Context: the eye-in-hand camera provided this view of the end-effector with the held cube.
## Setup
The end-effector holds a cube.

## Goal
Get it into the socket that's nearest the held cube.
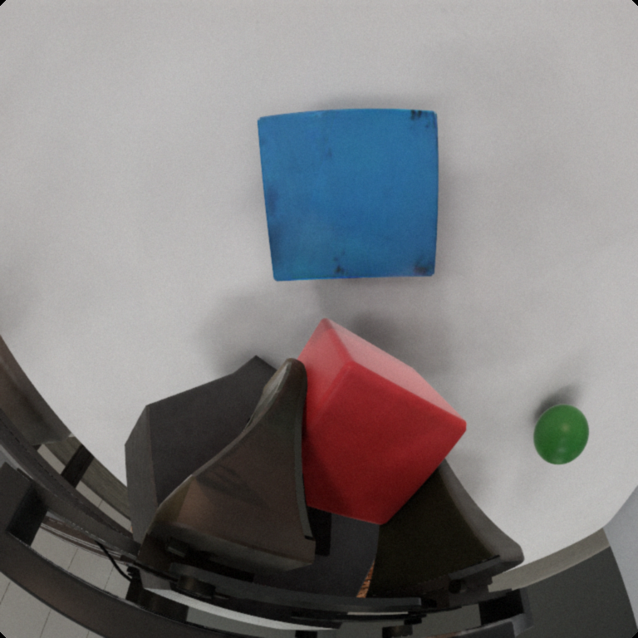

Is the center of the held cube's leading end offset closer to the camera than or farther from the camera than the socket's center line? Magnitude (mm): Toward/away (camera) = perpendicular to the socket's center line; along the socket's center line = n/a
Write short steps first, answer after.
Leading end at [318, 467], socket at [286, 487]
Gap along the axis ≈ 19.3 mm
Pushed straight in, it lands at [289, 484]
Its miss has a component of 3.9 px farther from the camera
Scale that way ≈ 1.69 px/mm
Offset = 3.9 / 1.69 = 2.3 mm
So: 2.3 mm farther
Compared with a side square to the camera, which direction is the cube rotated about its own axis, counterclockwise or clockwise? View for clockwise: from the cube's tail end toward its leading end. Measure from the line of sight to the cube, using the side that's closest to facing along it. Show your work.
Across its leading end, its midline runs from [262, 445] to [367, 484]
Square to the camera, that would run from [270, 430] to [368, 503]
So it's rolled about 30° counterclockwise
So: Counterclockwise
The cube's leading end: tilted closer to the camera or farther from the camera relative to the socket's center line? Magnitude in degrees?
8 deg closer
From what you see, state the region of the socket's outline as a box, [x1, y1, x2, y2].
[217, 415, 334, 557]
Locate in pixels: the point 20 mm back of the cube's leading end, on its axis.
[347, 431]
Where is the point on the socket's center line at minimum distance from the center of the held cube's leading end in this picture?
[316, 471]
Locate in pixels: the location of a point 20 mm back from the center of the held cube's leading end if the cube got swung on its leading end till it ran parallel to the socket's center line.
[354, 445]
